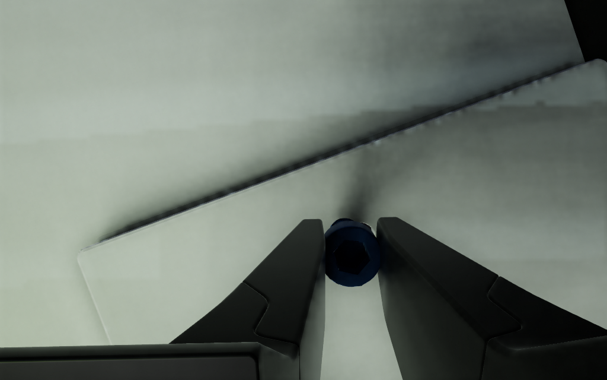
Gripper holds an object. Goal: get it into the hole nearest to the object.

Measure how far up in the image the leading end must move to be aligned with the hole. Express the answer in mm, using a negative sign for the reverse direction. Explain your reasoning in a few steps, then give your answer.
Leading end at (344, 233), hole at (358, 239)
Gap along the axis ≈ 4.6 mm
Pushed straight in, it lands at (343, 230)
Its miss has a component of 8.3 px up in the image
Scale that way ≈ 3.73 px/mm
Offset = 8.3 / 3.73 = 2.2 mm
So: -2.2
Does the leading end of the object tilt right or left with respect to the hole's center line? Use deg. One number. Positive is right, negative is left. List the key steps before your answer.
Leading end at (344, 233)
20 mm back along its center line: (348, 248)
If it were straight, that would be at (347, 247)
The difference has a component of 1.7 px right
At about 4.58 px/mm, that's 1.7 / 4.58 = 0.4 mm
Its tail end leans asin(0.4 / 20) = 1° that way, so its leading end points left
So: -1
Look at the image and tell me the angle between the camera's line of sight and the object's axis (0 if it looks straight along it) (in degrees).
10°
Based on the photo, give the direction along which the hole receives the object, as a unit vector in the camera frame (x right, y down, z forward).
[0.05, -0.07, 1.00]
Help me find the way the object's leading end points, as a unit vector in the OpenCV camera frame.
[0.03, -0.09, 1.00]
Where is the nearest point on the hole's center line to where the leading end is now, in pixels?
(359, 242)
